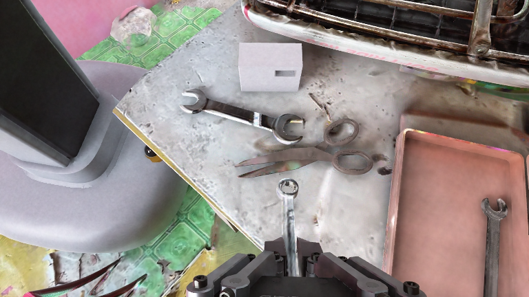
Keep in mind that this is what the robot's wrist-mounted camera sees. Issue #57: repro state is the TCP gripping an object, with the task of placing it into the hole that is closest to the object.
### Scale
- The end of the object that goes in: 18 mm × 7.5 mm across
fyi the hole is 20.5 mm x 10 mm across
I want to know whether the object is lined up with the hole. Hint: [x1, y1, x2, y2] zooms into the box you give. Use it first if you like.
[170, 0, 450, 280]
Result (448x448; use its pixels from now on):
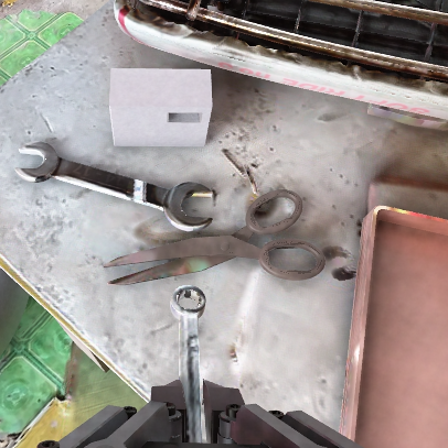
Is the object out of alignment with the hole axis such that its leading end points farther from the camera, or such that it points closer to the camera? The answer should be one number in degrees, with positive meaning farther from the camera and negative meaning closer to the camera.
+18.2
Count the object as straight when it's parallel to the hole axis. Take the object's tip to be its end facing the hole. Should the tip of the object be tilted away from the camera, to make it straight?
No
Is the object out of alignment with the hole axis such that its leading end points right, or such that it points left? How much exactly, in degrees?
Left, 1.0°
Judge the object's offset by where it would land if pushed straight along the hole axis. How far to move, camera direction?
13.4 mm away from the camera.
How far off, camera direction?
13.4 mm too close to the camera.
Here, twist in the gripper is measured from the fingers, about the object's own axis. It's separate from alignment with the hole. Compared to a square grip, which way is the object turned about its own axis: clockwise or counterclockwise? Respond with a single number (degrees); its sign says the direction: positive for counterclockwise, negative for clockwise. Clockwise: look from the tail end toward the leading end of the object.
-0.7
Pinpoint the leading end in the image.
[187, 288]
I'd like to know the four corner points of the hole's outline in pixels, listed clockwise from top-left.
[168, 112], [201, 113], [199, 122], [168, 122]
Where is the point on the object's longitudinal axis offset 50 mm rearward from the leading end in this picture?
[191, 378]
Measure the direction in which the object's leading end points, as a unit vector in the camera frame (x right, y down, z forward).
[0.01, -0.76, 0.65]
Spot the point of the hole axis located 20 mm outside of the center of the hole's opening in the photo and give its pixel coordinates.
[184, 144]
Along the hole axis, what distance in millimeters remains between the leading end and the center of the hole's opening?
118.1 mm
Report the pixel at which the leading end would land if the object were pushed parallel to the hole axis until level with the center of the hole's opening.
[184, 104]
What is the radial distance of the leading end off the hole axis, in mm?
13.4 mm
